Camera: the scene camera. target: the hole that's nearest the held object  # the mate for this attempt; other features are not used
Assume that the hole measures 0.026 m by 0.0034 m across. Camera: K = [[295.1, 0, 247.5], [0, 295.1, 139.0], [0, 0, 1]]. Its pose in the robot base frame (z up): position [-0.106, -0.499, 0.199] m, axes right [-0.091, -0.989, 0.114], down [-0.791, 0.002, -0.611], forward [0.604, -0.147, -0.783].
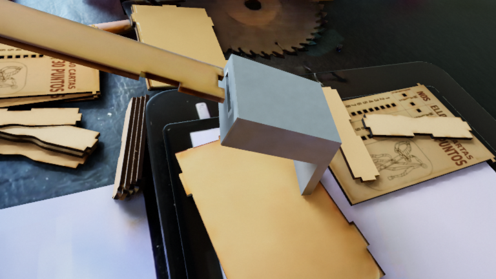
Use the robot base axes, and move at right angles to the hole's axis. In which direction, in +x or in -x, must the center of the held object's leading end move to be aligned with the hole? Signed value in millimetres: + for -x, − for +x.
-0.3

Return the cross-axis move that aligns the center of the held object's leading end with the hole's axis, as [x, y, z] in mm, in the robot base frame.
[0.3, 1.1, -3.3]

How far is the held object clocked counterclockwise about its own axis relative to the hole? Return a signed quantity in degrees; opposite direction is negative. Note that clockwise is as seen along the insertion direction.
+6

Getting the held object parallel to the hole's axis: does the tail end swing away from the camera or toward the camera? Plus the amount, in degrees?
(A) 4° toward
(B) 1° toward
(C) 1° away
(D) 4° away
A

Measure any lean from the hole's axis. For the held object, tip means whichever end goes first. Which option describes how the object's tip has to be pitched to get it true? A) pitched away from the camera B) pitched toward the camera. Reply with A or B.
A

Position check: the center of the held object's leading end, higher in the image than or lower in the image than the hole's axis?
Higher

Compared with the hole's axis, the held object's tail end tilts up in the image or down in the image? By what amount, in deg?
1° up
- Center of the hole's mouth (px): (228, 91)
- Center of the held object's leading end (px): (223, 84)
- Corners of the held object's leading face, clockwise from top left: (223, 67), (225, 98), (223, 103), (221, 72)
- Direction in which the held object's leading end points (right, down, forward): [0.92, 0.22, 0.33]
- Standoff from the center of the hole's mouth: 3.8 mm
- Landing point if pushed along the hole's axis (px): (230, 86)
